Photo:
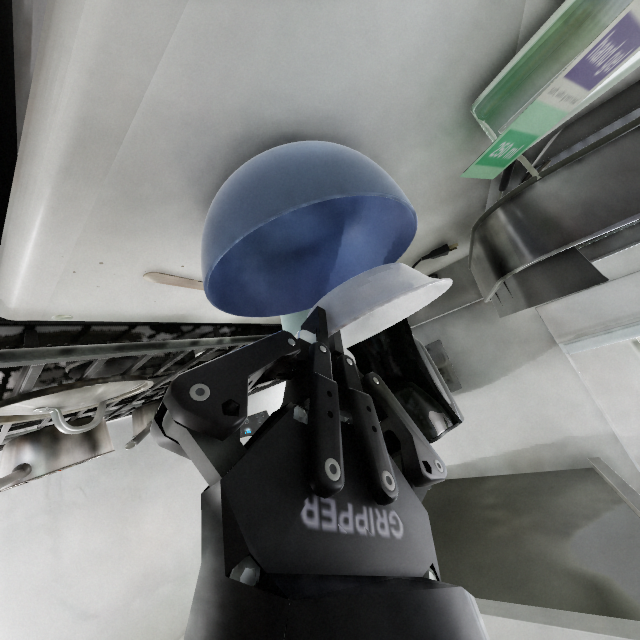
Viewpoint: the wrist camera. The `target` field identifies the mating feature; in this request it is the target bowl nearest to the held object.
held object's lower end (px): (355, 295)
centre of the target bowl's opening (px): (315, 275)
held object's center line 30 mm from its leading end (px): (371, 324)
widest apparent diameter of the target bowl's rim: 218 px
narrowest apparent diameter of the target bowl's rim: 100 px
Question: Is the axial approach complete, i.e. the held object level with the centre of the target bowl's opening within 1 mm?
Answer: no
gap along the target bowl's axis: 22.5 mm
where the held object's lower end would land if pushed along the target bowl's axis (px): (345, 273)
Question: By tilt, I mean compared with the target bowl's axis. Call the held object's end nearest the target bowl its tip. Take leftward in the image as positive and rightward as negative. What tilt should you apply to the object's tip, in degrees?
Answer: -6°
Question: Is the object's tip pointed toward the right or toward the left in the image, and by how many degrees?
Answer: Toward the left, 6°
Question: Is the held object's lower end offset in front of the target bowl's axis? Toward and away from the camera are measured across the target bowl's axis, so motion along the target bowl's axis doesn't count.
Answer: no
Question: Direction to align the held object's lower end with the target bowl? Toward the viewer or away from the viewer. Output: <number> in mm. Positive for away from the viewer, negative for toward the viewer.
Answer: -21.3
